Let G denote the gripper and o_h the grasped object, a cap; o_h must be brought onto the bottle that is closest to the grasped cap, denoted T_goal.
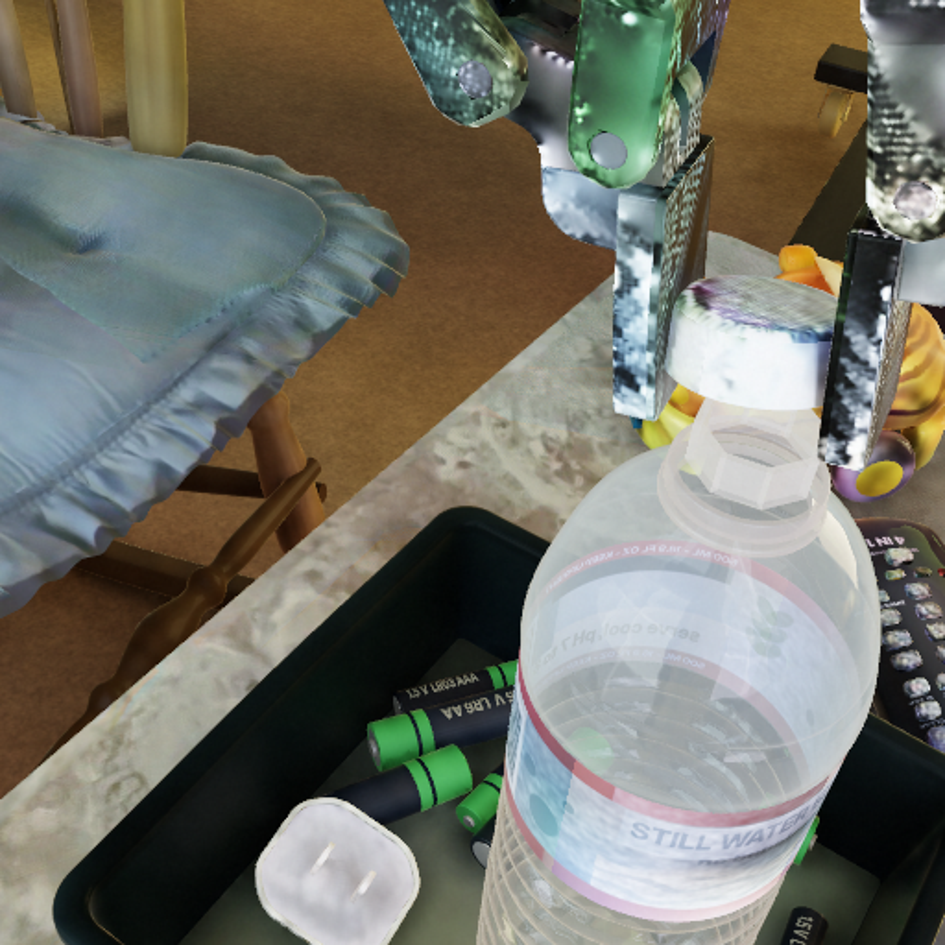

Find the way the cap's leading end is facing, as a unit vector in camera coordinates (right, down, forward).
[-0.06, 0.88, 0.46]
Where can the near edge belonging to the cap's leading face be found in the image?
(740, 407)
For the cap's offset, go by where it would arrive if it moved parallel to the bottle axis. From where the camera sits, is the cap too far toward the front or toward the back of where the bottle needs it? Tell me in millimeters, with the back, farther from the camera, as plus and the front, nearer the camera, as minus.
-6 mm
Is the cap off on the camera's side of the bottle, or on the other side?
the camera's side
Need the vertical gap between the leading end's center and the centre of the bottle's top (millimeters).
14
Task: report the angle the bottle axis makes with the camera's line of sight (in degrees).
51
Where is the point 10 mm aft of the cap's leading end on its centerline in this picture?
(765, 308)
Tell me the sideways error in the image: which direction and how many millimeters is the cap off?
Left, 3 mm
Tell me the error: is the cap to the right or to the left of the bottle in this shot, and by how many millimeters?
To the left, 3 millimeters
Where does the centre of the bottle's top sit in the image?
(762, 426)
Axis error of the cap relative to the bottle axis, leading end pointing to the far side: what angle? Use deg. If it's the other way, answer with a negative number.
-15
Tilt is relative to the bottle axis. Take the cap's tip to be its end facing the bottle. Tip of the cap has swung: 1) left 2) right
2
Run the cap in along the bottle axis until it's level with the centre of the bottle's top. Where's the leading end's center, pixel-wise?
(733, 444)
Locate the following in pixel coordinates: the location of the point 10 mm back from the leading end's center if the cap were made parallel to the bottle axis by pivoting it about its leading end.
(769, 317)
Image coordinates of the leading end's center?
(754, 372)
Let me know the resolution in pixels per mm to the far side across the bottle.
4.0
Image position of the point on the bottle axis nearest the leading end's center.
(783, 355)
